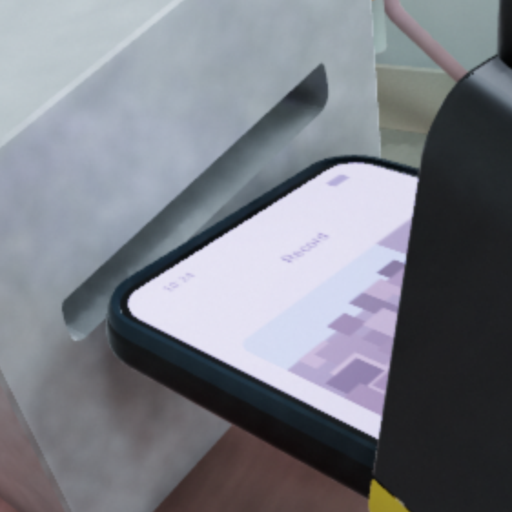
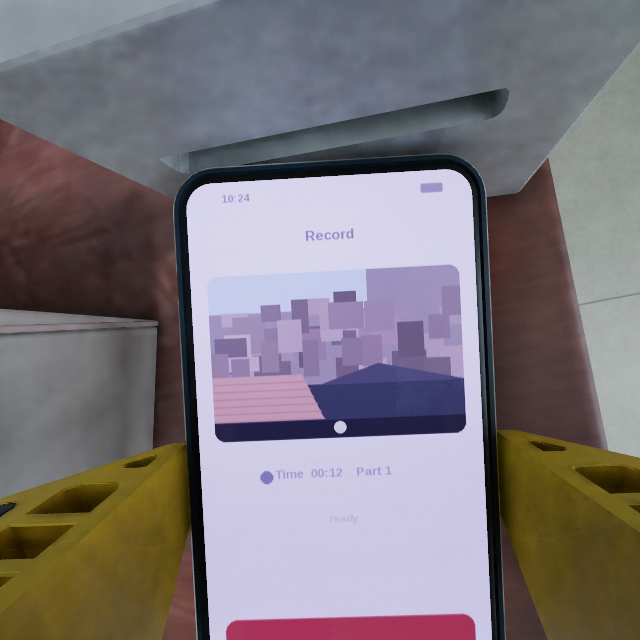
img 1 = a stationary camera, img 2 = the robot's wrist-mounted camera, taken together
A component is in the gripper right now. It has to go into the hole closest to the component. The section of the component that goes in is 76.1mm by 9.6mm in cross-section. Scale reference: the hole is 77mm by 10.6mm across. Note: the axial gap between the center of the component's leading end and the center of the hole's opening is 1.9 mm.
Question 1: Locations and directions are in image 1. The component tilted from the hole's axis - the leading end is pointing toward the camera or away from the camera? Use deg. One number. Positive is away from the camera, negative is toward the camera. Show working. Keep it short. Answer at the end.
If it were straight, the component would be seen about 57° from end-on
It's seen about 57° from end-on
Its tail end leans 57 - 57 = 0°
Final answer: 0
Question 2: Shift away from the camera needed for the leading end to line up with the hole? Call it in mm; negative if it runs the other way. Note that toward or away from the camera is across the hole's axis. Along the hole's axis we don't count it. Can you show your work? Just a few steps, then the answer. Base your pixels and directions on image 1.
Image 1: leading end at [222, 235], hole at [207, 194]
Image 2: leading end at [326, 164], hole at [316, 139]
Let g be the gap along the axis, d the offset away from image 1's camera, and s the offset downward in image 1
s ≈ 6.1 mm
In image 1 it looks 5.4 mm out along the axis: 0.82 g + 0.57 d - 0.01 s = 5.4
In image 2 it looks 2.1 mm across the axis (right is positive): 0.82 d - 0.57 s = 2.1
Solving: g = 1.9 mm, d = 6.8 mm
Final answer: -6.8
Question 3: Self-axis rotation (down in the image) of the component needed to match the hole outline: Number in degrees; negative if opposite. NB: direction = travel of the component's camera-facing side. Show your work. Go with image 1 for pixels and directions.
Across its leading end, its midline runs from [222, 214] to [222, 255]
Matched to the hole, that would run from [218, 217] to [226, 252]
So it's rolled about 14° up in the image
Final answer: 14
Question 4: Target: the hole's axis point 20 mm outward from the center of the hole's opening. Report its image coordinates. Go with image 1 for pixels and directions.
[298, 226]
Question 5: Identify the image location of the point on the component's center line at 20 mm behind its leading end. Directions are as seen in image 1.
[312, 269]
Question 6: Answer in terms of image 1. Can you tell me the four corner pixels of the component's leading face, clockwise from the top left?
[100, 288], [323, 152], [320, 192], [104, 331]
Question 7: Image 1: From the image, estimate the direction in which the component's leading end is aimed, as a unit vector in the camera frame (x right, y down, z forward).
[-0.66, -0.36, 0.67]
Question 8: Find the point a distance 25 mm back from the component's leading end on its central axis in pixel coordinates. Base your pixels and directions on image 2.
[331, 264]
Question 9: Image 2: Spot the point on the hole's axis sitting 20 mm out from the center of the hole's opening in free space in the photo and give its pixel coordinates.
[321, 228]
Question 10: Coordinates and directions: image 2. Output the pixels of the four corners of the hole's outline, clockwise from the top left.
[155, 158], [513, 86], [500, 117], [184, 175]
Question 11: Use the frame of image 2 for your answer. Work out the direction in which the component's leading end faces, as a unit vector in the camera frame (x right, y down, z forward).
[-0.05, -1.00, -0.01]
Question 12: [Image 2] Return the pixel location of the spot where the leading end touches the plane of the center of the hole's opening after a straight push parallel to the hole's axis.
[326, 156]
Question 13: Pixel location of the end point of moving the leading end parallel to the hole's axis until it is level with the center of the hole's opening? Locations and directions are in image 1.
[215, 232]
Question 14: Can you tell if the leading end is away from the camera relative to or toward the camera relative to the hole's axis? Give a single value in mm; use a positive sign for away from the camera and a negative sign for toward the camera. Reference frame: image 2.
9.0
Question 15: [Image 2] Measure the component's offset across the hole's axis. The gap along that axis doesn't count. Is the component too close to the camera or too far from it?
Too far
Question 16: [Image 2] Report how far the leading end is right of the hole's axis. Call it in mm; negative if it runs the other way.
2.0
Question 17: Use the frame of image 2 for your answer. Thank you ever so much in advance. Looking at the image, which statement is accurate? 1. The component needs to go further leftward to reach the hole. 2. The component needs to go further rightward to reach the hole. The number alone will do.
1
